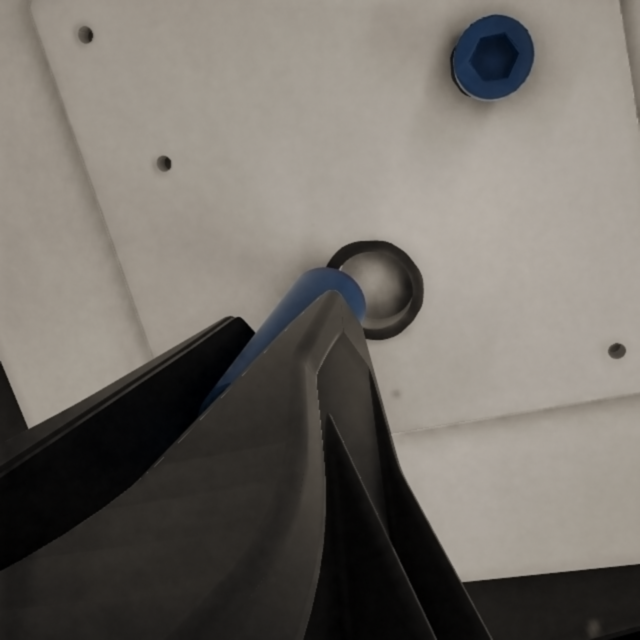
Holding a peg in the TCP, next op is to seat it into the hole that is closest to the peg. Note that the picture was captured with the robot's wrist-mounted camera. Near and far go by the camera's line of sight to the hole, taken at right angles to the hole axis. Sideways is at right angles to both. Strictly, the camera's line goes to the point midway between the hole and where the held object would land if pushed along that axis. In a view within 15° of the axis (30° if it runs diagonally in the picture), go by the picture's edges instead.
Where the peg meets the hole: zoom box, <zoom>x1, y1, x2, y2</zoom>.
<zoom>200, 150, 470, 420</zoom>
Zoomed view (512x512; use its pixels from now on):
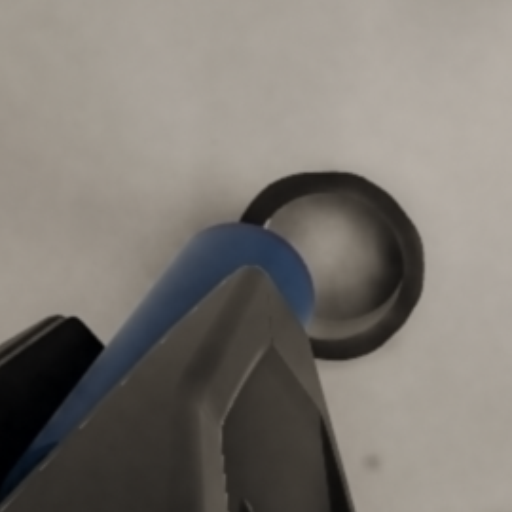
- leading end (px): [241, 292]
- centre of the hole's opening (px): [326, 267]
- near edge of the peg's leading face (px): [276, 231]
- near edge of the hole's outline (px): [366, 203]
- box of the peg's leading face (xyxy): [169, 221, 315, 360]
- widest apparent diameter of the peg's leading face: 149 px
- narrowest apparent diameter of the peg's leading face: 135 px
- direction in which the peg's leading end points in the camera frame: [0.22, -0.37, 0.90]
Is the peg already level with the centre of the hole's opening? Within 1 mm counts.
no
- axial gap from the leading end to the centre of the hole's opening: 0.0092 m
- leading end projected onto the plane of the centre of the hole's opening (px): [256, 271]
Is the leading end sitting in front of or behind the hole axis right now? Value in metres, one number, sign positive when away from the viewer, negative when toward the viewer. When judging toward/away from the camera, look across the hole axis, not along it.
0.0046
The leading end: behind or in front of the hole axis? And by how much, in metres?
behind, 0.0046 m
